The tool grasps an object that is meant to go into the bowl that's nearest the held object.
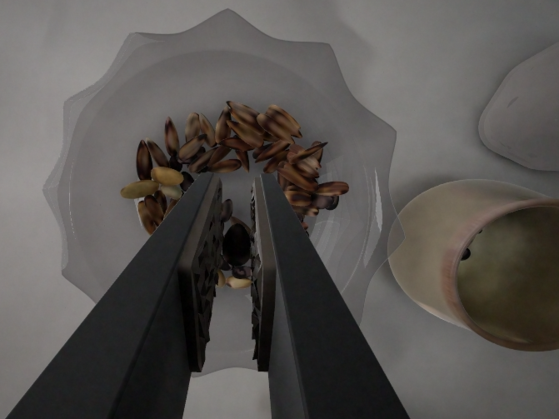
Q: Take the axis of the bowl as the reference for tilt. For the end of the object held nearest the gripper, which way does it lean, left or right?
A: right

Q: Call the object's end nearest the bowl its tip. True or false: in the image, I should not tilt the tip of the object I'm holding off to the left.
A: True

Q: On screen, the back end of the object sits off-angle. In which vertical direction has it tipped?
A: Up

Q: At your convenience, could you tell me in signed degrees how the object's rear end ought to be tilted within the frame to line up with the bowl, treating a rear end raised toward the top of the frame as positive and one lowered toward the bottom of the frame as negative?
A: -20°

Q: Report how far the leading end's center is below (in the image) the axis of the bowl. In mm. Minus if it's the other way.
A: 6.4

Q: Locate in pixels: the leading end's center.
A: (237, 244)

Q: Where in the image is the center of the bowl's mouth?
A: (208, 212)

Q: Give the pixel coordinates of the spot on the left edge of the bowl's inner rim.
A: (69, 209)

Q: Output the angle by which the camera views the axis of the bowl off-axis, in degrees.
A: 18

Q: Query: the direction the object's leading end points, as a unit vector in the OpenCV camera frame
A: [-0.07, 0.23, 0.97]

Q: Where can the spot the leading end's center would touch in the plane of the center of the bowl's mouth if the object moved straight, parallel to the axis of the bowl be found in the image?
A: (248, 225)

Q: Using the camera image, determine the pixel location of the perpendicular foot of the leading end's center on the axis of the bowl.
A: (180, 225)
